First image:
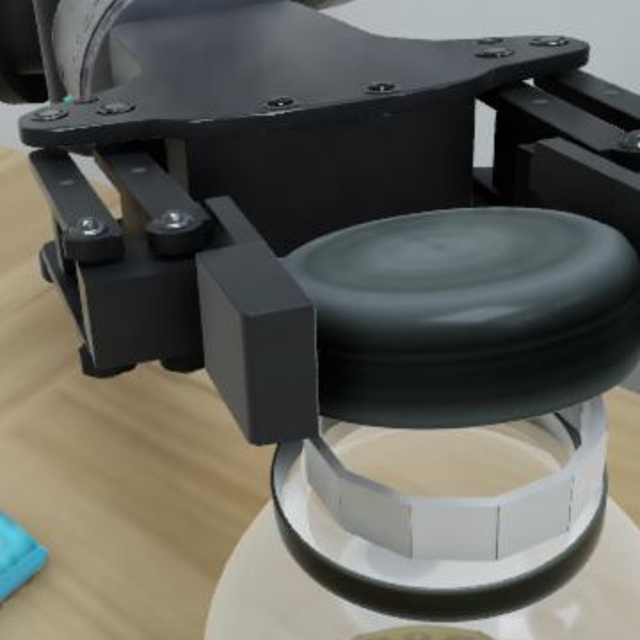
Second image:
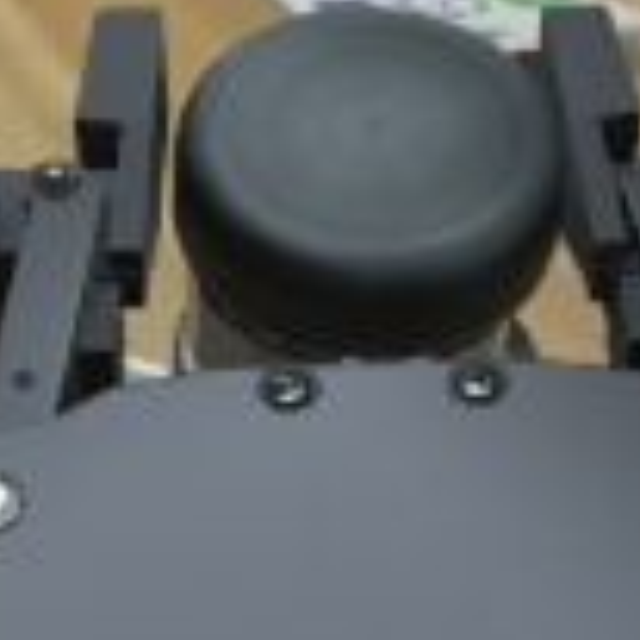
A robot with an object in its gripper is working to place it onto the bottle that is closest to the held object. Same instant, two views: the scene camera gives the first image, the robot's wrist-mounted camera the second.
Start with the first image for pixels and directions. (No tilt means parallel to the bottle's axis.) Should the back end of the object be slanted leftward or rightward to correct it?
It should be slanted rightward.
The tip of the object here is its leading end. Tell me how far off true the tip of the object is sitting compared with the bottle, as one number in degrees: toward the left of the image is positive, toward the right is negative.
-4°
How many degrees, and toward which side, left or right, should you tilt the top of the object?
4 degrees, right
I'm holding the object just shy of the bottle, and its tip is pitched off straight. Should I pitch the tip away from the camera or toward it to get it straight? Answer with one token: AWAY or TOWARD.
AWAY
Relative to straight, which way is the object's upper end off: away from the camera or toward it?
Its upper end is off away from the camera.
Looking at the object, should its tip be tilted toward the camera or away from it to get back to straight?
away
